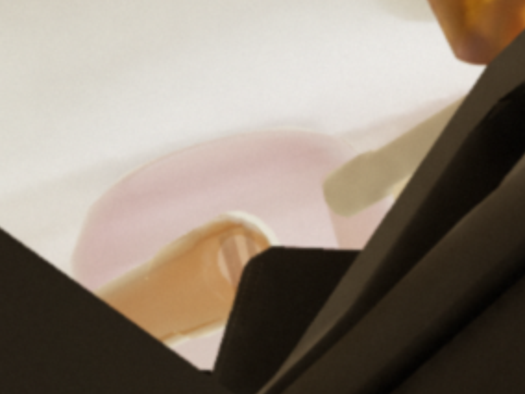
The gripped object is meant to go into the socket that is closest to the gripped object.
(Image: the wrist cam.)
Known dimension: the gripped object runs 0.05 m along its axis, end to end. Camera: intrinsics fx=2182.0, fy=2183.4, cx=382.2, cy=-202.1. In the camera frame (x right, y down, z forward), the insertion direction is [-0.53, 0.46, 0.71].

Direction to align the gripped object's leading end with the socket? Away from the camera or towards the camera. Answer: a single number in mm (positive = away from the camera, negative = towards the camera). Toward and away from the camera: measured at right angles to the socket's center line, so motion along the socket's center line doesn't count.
-2.1
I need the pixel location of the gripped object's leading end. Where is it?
(342, 194)
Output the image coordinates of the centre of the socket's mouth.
(240, 262)
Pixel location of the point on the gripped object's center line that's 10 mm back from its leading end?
(407, 154)
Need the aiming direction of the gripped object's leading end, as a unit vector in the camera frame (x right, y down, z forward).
[-0.54, 0.45, 0.71]
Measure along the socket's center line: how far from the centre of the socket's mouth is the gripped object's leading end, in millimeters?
14.7 mm
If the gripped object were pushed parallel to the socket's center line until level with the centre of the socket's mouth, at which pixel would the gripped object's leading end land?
(255, 249)
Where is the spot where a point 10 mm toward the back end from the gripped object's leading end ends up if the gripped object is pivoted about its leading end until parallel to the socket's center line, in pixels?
(407, 153)
